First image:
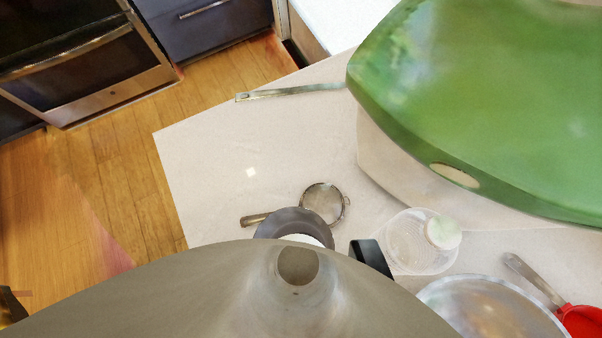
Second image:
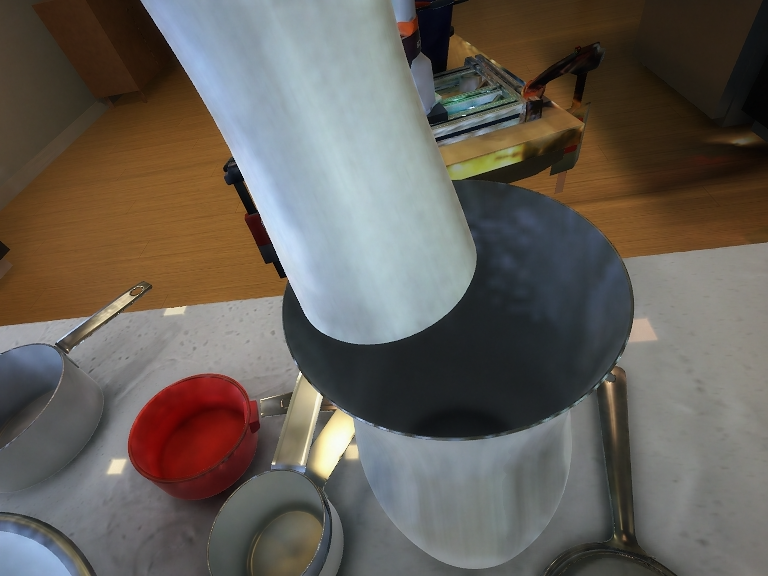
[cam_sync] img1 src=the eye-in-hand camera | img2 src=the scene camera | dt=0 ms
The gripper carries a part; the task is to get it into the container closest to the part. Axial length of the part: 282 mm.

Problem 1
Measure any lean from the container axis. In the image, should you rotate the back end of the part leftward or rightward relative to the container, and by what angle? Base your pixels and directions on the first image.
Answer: Leftward, 3°
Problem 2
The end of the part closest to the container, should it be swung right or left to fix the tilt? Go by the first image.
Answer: It should be swung right.
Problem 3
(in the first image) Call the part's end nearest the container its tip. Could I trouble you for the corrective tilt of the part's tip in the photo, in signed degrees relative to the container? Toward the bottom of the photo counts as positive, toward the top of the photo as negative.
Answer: +6°
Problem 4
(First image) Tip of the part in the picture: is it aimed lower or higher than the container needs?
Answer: higher
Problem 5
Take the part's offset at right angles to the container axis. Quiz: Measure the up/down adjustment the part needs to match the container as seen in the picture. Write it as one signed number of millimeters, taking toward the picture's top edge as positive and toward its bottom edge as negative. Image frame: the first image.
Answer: +11.4 mm
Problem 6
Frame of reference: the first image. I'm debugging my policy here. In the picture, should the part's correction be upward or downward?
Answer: Upward
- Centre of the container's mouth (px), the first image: (292, 248)
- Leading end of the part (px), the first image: (298, 260)
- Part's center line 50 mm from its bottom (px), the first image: (298, 264)
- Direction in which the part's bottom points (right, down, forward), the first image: [-0.01, 0.28, 0.96]
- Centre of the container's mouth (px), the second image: (442, 276)
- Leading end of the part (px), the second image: (386, 272)
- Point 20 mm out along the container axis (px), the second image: (435, 209)
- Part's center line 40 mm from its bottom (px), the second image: (319, 112)
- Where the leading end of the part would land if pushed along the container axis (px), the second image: (389, 283)
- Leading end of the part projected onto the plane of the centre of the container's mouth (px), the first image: (299, 261)
